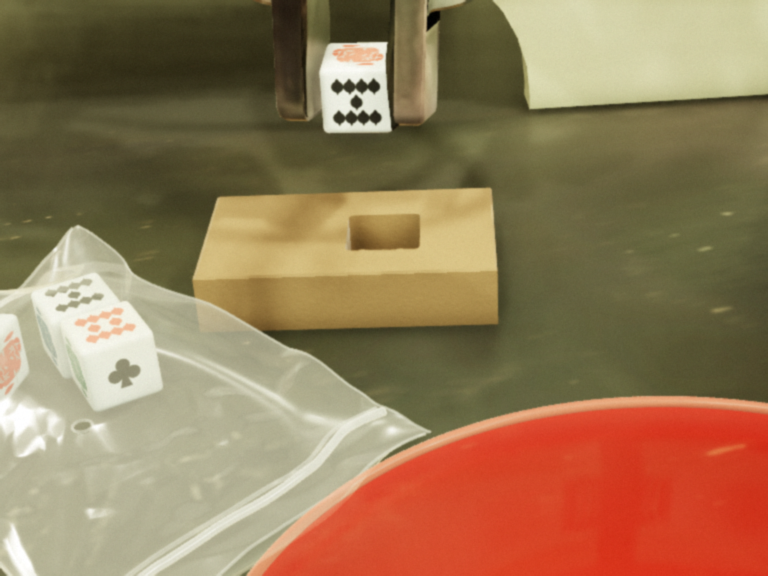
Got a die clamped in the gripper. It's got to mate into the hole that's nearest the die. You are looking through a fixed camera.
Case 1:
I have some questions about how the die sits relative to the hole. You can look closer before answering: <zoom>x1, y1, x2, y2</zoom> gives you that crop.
<zoom>180, 10, 520, 350</zoom>
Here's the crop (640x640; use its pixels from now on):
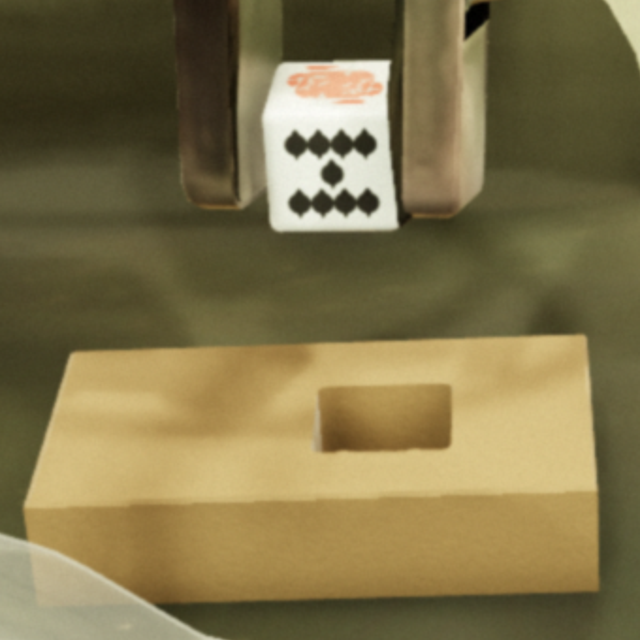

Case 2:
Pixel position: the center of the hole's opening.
(382, 417)

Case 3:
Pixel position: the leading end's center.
(341, 205)

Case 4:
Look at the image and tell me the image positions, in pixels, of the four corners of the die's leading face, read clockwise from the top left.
(284, 179), (411, 176), (401, 233), (269, 236)

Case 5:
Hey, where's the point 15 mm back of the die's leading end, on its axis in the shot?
(333, 90)

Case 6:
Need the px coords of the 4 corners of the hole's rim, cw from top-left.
(318, 387), (452, 382), (451, 449), (310, 453)

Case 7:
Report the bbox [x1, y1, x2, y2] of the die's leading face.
[269, 176, 411, 236]

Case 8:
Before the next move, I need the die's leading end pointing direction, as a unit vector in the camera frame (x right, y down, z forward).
[0.06, 0.85, 0.53]

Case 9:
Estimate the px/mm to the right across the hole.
8.0

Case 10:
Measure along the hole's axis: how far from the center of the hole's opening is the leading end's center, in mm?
26.8 mm

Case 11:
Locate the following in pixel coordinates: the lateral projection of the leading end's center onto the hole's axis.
(370, 221)

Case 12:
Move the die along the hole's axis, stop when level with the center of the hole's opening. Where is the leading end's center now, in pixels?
(355, 400)

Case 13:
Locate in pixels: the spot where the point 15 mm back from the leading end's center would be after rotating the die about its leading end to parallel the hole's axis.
(333, 89)

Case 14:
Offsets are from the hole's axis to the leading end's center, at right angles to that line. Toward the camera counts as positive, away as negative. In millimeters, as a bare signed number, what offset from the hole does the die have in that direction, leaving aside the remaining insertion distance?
-5.1

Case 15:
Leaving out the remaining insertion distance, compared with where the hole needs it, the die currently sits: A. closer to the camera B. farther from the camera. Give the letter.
B

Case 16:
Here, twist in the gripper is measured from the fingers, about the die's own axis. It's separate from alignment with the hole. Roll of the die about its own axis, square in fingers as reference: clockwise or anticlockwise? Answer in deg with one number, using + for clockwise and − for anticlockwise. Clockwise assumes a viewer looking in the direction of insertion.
-8

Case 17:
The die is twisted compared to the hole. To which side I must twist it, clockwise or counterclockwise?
Counterclockwise

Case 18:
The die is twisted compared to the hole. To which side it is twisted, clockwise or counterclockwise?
Clockwise
